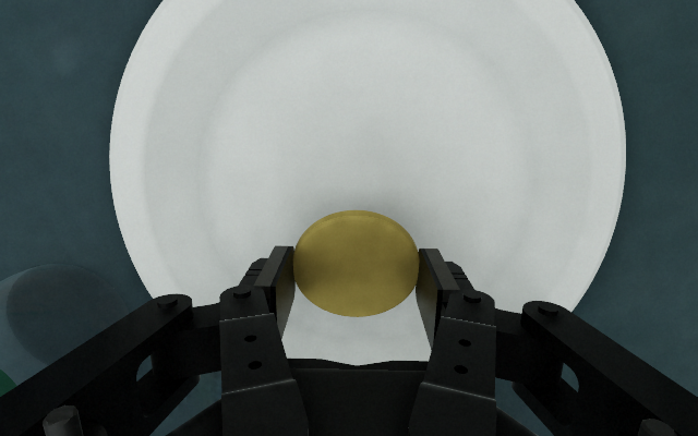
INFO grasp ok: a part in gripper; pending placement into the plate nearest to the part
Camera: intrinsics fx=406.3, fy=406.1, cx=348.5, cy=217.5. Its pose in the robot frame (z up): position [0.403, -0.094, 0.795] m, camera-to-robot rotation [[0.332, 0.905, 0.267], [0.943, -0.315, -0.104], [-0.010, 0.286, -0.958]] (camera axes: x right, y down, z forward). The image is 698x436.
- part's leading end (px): (356, 262)
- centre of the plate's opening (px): (366, 202)
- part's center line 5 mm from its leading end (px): (355, 270)
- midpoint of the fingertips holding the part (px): (355, 275)
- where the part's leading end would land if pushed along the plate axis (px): (355, 255)
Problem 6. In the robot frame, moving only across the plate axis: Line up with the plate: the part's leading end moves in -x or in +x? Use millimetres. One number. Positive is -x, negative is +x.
19.9
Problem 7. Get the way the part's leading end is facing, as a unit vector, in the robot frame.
[-0.24, 0.10, -0.97]
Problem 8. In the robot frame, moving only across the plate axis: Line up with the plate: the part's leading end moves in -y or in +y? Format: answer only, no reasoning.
+y
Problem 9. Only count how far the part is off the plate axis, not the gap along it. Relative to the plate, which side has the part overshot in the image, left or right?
Left
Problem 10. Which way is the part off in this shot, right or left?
It's off to the left.
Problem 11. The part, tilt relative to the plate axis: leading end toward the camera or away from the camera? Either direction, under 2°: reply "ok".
toward
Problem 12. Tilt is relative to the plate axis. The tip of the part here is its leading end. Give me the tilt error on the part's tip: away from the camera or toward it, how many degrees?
Toward the camera, 15°
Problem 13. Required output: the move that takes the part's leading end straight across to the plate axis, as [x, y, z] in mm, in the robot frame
[-19.9, 11.4, 0.0]
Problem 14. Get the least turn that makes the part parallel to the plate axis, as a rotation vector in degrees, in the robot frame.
[-6, -14, 0]
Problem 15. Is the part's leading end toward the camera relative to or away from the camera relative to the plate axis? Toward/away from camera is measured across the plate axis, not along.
away
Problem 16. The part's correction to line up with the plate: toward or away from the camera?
Toward
